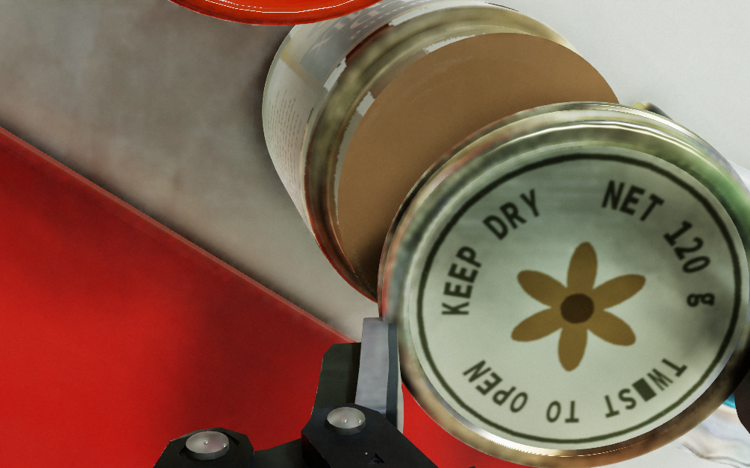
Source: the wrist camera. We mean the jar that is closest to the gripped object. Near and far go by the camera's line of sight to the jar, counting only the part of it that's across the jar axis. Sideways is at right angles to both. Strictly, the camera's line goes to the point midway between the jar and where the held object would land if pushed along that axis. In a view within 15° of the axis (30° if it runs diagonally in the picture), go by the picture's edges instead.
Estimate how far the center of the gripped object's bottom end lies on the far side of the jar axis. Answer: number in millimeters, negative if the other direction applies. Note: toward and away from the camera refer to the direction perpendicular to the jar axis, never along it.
13.2

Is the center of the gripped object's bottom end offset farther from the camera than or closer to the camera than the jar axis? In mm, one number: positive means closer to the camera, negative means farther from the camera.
-13.2

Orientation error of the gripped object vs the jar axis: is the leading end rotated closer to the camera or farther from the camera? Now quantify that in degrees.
12.8° farther

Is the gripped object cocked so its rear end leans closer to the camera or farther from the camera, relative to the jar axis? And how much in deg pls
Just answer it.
12.8° closer

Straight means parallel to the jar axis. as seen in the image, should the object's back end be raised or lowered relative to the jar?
it should be raised.

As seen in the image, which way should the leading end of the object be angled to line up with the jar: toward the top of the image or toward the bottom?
bottom

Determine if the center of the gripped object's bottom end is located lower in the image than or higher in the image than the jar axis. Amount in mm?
5.1 mm lower

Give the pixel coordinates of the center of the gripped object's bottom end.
(568, 290)

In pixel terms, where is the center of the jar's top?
(491, 193)

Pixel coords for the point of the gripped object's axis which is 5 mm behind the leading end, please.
(573, 301)

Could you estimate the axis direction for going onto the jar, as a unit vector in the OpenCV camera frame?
[-0.26, -0.35, 0.90]

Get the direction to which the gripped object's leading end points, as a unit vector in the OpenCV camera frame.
[0.03, -0.36, 0.93]

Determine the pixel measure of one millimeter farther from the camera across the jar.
4.1

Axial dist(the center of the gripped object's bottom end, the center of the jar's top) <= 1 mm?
no

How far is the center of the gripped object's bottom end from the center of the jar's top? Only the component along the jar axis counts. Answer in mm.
24.3 mm

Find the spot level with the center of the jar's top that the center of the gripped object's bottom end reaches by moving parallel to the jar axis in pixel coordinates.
(515, 244)

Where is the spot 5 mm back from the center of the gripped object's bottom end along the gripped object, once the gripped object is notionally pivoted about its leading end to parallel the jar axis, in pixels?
(581, 300)

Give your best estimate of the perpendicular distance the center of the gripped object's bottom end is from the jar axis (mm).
14.1

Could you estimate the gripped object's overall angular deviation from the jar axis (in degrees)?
16.4
